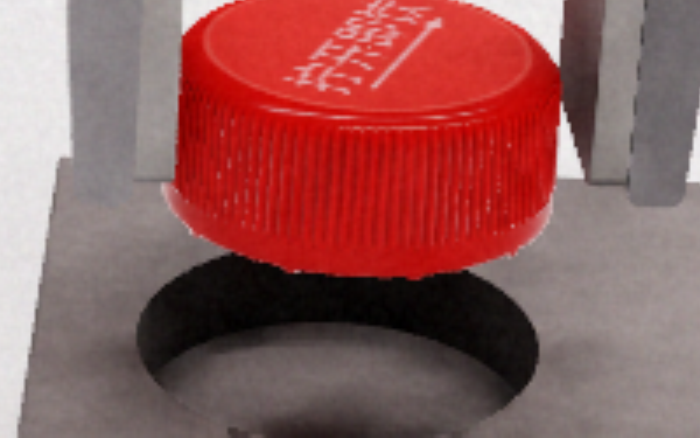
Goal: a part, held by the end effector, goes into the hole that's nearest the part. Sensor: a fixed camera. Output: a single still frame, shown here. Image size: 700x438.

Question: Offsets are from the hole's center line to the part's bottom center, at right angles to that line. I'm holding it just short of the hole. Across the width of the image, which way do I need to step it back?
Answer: To the left.

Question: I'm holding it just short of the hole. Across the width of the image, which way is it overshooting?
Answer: To the right.

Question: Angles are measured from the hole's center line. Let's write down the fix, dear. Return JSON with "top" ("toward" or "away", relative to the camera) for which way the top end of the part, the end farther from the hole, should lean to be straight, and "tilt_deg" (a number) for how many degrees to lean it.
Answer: {"top": "toward", "tilt_deg": 4}

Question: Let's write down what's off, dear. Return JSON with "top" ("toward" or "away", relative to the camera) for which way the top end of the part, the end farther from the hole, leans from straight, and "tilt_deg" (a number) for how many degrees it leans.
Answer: {"top": "away", "tilt_deg": 4}

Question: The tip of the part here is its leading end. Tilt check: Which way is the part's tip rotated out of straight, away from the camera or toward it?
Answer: The tip is rotated 4° toward the camera.

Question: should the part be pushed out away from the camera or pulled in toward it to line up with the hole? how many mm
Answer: pushed out away from the camera, 4.1 mm
